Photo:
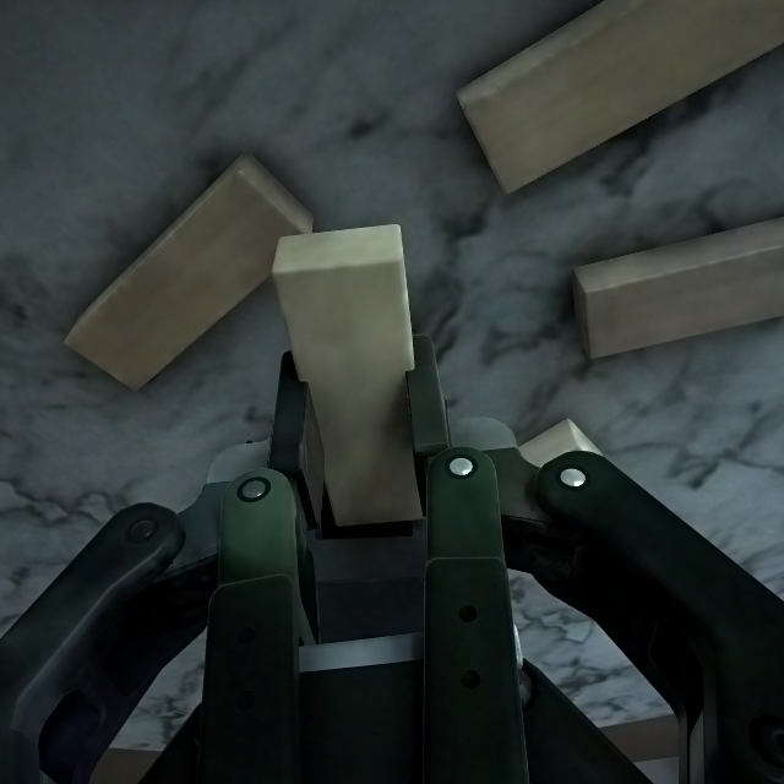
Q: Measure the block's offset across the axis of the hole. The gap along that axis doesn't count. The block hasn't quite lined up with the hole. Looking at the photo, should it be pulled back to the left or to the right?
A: It should be pulled back to the left.

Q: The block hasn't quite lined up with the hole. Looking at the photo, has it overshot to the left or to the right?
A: It has overshot to the right.

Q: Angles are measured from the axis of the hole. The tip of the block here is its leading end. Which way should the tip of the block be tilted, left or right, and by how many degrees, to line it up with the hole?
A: Left, 6 degrees

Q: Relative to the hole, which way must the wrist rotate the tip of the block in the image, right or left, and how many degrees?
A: Left, 6 degrees
